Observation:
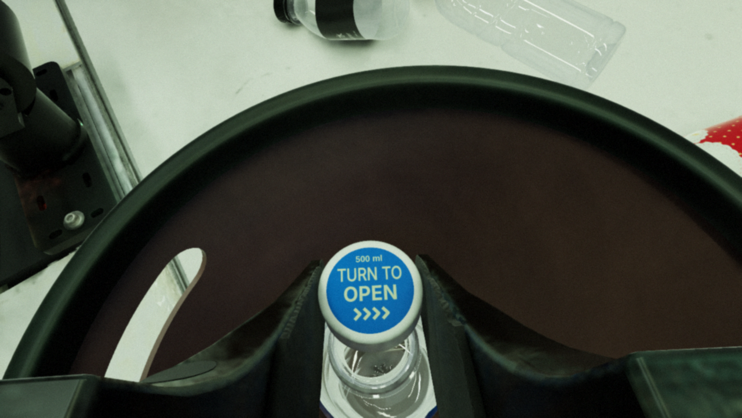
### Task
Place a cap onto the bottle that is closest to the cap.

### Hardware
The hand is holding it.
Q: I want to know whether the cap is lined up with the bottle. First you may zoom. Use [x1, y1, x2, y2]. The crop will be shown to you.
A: [260, 168, 510, 418]
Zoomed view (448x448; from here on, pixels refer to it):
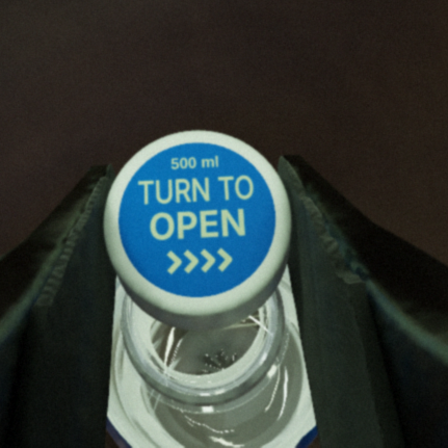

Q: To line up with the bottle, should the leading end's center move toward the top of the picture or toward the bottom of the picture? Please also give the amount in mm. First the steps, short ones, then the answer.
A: Leading end at (200, 238), bottle at (198, 307)
Gap along the axis ≈ 1.3 mm
Pushed straight on, it lands at (200, 240)
Its miss has a component of 66.8 px toward the top of the picture
Scale that way ≈ 5.86 px/mm
Offset = 66.8 / 5.86 = 11.4 mm
So: Down, 11.4 mm

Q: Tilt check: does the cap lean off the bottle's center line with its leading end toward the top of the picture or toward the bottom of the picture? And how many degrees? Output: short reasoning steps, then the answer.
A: Leading end at (200, 238)
10 mm back along its center line: (197, 224)
If it were straight, that would be at (196, 225)
The difference has a component of 0.5 px toward the top of the picture
At about 6.06 px/mm, that's 0.5 / 6.06 = 0.1 mm
Its top leans asin(0.1 / 10) = 1° that way, so its leading end points toward the bottom of the picture
So: Down, 1°
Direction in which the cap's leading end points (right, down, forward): [0.04, 0.42, 0.91]
